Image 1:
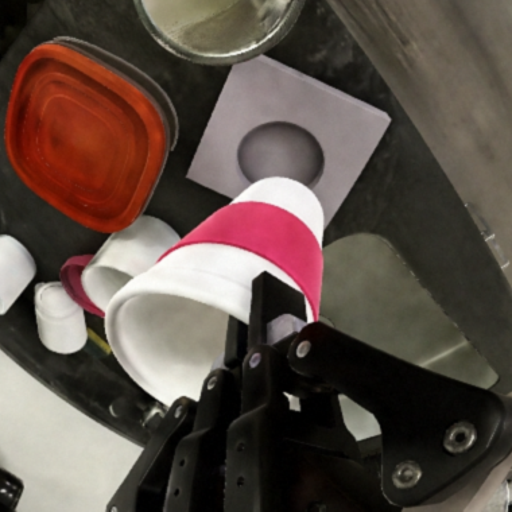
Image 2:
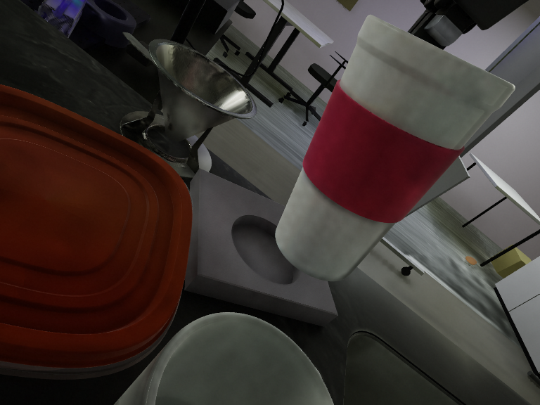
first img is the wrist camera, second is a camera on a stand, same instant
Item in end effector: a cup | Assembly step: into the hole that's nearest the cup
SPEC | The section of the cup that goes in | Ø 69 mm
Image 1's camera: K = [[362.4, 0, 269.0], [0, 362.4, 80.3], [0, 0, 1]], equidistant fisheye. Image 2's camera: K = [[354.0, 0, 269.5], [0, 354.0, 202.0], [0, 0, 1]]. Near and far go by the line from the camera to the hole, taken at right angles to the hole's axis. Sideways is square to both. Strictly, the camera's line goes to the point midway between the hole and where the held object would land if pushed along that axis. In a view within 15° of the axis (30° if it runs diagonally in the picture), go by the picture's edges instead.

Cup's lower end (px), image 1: [280, 217]
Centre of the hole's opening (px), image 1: [279, 163]
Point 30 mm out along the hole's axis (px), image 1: [277, 180]
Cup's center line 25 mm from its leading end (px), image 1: [272, 231]
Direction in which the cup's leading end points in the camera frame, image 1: [0.24, -0.06, 0.97]
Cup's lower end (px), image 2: [313, 249]
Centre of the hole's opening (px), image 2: [268, 247]
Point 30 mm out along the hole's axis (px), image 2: [288, 226]
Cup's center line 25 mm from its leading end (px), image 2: [328, 225]
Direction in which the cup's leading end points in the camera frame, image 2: [-0.38, 0.77, 0.52]
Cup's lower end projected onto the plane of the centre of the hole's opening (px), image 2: [286, 275]
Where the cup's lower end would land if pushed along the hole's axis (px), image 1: [282, 193]
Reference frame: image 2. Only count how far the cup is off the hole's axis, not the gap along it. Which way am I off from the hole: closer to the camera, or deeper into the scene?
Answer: Closer to the camera.
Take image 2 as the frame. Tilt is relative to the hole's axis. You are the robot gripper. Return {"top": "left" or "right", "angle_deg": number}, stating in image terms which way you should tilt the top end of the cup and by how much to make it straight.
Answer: {"top": "right", "angle_deg": 12}
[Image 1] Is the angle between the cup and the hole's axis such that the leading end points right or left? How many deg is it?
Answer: 10° right
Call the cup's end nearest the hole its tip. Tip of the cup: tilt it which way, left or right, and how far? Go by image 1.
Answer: 10° to the left
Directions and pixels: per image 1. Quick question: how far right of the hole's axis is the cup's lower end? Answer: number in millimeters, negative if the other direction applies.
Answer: 5.3
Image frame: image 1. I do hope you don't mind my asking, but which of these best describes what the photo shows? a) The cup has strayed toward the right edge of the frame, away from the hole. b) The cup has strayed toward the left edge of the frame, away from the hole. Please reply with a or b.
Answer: a
